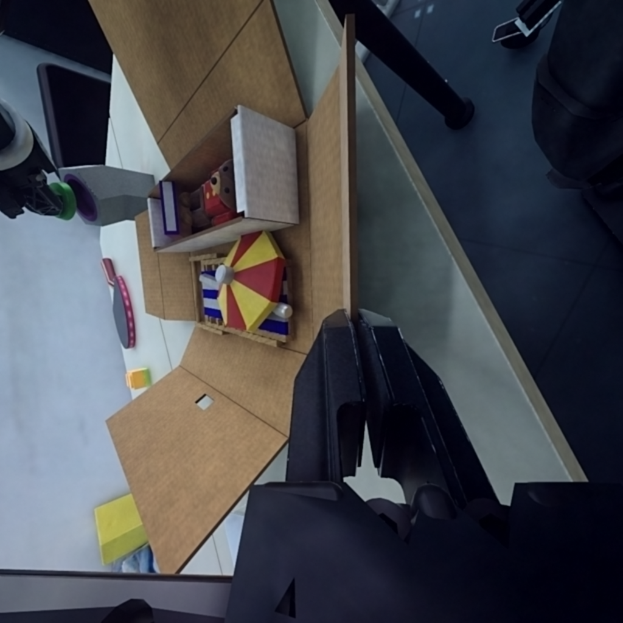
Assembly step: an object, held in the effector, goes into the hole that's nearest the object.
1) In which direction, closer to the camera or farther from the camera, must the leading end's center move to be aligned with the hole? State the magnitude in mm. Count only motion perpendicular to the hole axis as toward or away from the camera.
Hard to tell from this view: probably between 5.0 mm closer and 6.0 mm farther. I'd look again from closer, or from another side.

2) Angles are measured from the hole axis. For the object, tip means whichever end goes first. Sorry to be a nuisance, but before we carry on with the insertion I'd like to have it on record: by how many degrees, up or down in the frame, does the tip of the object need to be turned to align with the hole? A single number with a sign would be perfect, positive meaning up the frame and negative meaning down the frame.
+19°

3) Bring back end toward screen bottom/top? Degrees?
Toward screen bottom, 19°

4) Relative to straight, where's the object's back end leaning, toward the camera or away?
It's leaning toward the camera.

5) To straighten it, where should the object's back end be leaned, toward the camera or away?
It should be leaned away from the camera.
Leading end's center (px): (64, 201)
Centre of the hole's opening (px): (80, 198)
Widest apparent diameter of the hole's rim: 44 px
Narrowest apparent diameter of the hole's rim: 17 px
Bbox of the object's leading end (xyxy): [51, 182, 77, 220]
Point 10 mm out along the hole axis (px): (71, 200)
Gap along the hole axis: 16.7 mm
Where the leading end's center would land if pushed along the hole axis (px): (79, 198)
